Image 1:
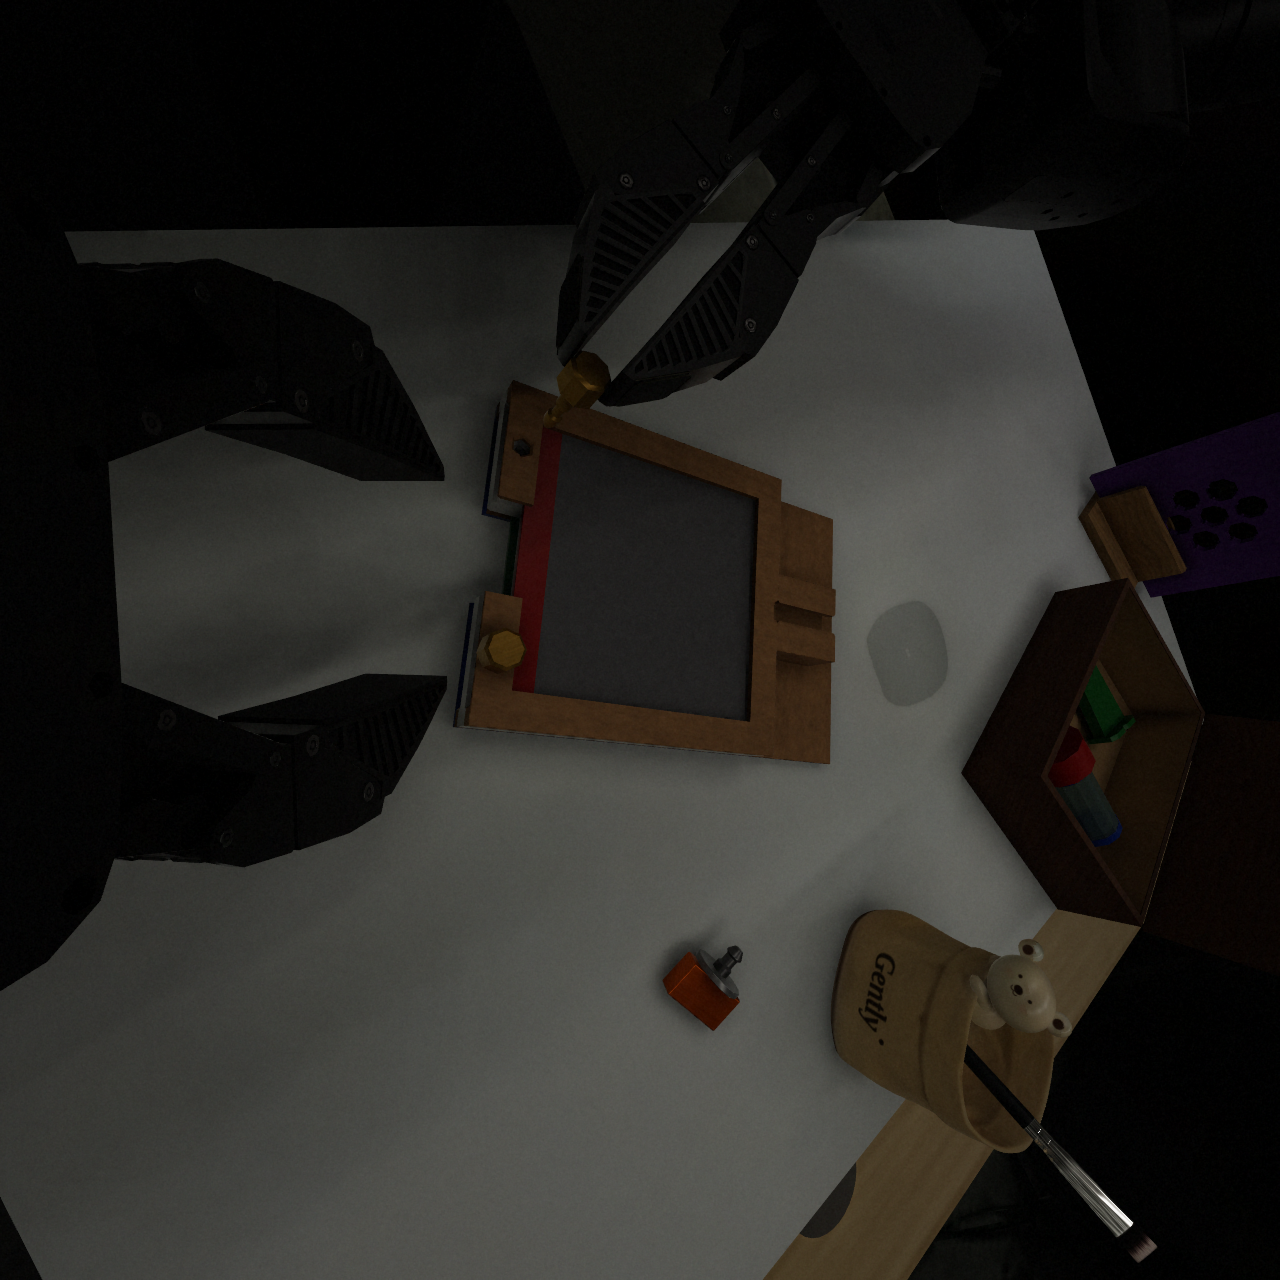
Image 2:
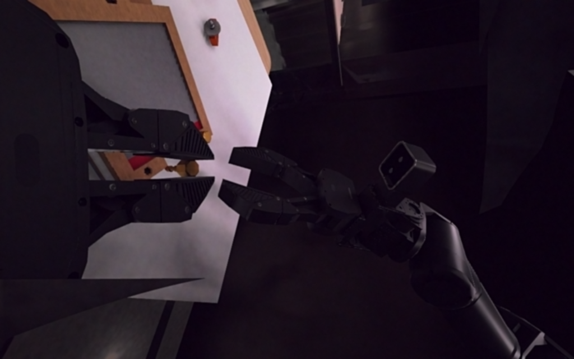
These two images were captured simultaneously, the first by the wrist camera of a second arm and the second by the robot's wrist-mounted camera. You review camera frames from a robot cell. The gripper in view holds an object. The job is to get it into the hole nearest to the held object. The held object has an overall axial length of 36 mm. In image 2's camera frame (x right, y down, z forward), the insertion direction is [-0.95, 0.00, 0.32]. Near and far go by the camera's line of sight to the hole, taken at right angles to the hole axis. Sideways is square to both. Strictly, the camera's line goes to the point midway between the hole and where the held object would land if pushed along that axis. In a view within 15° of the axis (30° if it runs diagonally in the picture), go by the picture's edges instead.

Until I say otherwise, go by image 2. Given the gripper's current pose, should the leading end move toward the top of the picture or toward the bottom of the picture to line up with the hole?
down
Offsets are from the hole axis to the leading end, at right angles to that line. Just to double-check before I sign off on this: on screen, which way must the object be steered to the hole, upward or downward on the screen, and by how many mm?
Downward, 2 mm
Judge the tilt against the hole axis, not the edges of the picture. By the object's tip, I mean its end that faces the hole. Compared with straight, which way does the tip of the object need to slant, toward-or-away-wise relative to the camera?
Toward the camera
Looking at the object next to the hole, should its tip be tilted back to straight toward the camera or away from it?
Its tip should be tilted back toward the camera.
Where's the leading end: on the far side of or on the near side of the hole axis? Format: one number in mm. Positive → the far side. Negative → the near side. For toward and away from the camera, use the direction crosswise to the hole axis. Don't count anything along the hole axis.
0
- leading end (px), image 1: [546, 425]
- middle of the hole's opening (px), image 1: [522, 446]
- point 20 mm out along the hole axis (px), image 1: [539, 424]
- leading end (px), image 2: [165, 168]
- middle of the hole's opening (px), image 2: [148, 171]
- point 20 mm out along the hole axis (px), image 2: [164, 171]
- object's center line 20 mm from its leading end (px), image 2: [180, 168]
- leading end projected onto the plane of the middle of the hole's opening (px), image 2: [147, 169]
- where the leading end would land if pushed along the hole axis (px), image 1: [526, 448]
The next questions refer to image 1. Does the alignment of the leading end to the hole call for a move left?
yes
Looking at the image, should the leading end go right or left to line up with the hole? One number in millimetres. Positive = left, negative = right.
2
